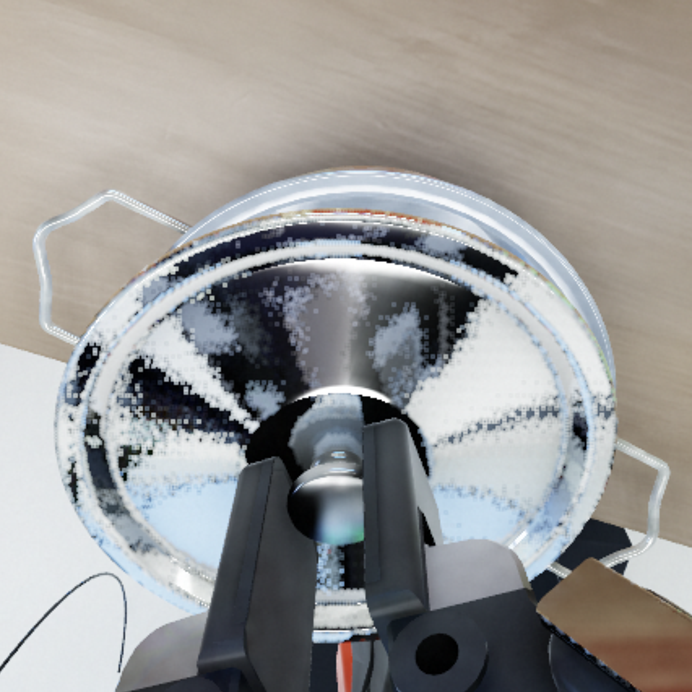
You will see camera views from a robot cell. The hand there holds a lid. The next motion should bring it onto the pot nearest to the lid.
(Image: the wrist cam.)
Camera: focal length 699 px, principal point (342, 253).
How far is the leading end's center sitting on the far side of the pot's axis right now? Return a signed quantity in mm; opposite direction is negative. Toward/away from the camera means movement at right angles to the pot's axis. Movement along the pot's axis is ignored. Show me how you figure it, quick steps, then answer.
Leading end at (337, 452), pot at (361, 415)
Gap along the axis ≈ 12.2 mm
Pushed straight on, it lands at (340, 415)
Its miss has a component of 1.2 px further from the camera
Scale that way ≈ 4.34 px/mm
Offset = 1.2 / 4.34 = 0.3 mm
Final answer: 0.3
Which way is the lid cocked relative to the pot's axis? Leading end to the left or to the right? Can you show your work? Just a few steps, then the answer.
Leading end at (337, 452)
10 mm back along its center line: (338, 494)
If it were straight, that would be at (335, 488)
The difference has a component of 4.0 px to the right
At about 5.91 px/mm, that's 4.0 / 5.91 = 0.7 mm
Its tail end leans asin(0.7 / 10) = 4° that way, so its leading end points to the left
Final answer: Left
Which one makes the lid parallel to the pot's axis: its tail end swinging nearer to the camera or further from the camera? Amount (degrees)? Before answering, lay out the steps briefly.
Leading end at (337, 452)
10 mm back along its center line: (338, 494)
If it were straight, that would be at (335, 488)
The difference has a component of 6.2 px further from the camera
At about 4.87 px/mm, that's 6.2 / 4.87 = 1.3 mm
Its tail end leans asin(1.3 / 10) = 7° that way, so its leading end points nearer to the camera
Final answer: Nearer, 7°
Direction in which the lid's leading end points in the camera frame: [-0.02, -0.46, 0.89]
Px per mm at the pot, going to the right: 5.0
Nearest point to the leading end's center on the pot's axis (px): (360, 452)
